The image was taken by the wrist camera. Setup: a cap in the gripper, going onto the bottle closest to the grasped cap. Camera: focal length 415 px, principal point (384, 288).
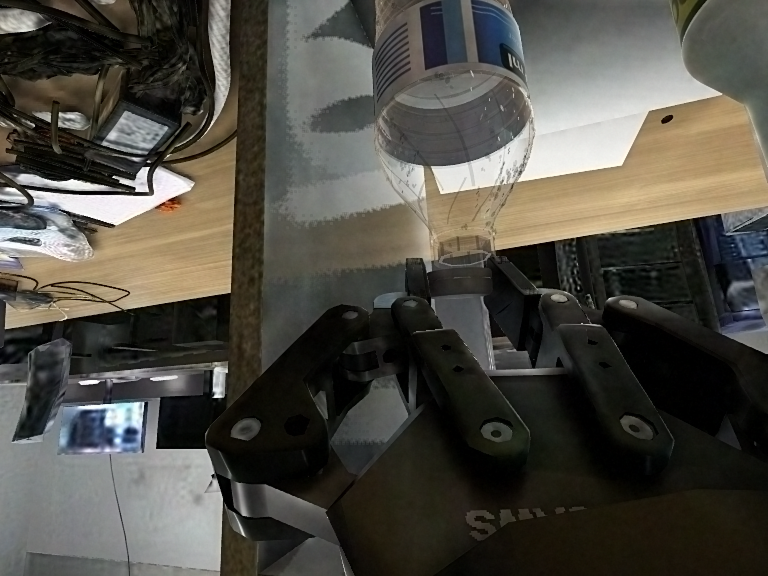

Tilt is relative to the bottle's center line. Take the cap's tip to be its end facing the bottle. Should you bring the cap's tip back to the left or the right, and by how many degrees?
The left, 2°
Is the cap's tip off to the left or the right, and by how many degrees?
The right, 2°
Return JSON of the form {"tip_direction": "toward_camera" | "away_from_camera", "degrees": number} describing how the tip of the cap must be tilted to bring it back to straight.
{"tip_direction": "away_from_camera", "degrees": 8}
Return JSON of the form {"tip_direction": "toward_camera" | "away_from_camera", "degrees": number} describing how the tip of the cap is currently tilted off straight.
{"tip_direction": "toward_camera", "degrees": 8}
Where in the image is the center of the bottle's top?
(464, 258)
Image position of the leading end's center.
(457, 272)
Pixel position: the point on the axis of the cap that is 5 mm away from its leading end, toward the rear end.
(458, 285)
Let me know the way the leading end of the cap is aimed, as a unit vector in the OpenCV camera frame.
[-0.05, -0.99, 0.10]
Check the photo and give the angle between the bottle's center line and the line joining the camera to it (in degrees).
73
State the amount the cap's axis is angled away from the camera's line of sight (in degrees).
83
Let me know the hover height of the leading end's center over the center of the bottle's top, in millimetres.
5.4
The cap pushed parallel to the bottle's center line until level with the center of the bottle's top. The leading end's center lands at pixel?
(455, 259)
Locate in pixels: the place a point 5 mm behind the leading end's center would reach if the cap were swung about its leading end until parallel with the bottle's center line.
(458, 284)
